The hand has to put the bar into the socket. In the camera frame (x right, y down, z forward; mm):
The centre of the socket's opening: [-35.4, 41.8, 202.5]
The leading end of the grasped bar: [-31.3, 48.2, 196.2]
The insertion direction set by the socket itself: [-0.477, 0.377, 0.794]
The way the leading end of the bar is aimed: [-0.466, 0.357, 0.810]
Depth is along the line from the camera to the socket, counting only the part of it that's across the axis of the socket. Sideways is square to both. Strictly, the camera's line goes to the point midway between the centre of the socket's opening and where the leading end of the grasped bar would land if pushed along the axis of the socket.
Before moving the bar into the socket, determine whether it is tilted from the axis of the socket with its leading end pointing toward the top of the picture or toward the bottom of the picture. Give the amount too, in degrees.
up, 1 degree

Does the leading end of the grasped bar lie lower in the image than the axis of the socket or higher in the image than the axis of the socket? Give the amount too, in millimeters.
lower, 8.2 mm

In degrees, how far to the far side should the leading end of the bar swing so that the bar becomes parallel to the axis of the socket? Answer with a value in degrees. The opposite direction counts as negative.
-1
